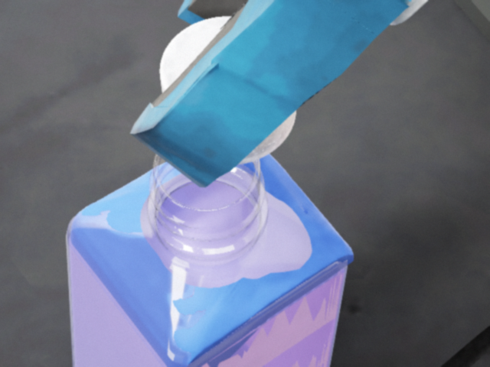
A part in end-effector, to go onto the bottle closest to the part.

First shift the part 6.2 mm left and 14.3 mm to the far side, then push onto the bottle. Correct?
No. That move goes the wrong way. Swing the part's top 7.0° right, pivoting on its lower end. Shift the part 6.2 mm left and 14.3 mm to the near side. Then guide it straight on.
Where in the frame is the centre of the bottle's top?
(206, 165)
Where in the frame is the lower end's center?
(230, 112)
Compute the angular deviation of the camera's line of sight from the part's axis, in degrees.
37.1
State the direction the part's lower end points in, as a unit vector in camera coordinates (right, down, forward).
[0.07, 0.57, 0.82]
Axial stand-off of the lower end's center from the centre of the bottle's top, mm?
8.8 mm
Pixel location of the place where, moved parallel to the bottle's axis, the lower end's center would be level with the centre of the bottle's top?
(229, 128)
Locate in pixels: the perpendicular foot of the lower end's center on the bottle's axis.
(207, 148)
